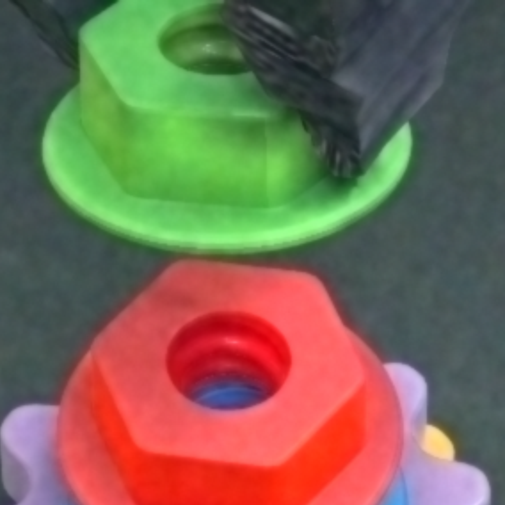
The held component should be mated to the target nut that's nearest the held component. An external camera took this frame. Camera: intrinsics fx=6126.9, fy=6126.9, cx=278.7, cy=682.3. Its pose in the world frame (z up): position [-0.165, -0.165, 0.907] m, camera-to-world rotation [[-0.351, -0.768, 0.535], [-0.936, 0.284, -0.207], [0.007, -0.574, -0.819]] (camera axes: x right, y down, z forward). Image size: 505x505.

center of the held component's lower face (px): (227, 155)
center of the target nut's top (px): (229, 358)
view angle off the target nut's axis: 38 deg
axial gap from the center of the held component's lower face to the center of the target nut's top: 30.4 mm

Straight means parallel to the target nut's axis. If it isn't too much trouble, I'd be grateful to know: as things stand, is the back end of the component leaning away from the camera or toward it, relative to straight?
Away

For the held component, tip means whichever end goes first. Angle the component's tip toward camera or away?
away

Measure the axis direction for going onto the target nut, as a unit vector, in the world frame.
[0.00, 0.00, -1.00]

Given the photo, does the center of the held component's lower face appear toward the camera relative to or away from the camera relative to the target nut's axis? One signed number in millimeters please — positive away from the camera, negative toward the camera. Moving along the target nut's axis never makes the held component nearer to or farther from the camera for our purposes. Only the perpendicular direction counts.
+0.4

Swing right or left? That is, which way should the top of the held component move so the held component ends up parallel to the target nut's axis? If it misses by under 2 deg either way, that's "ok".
ok
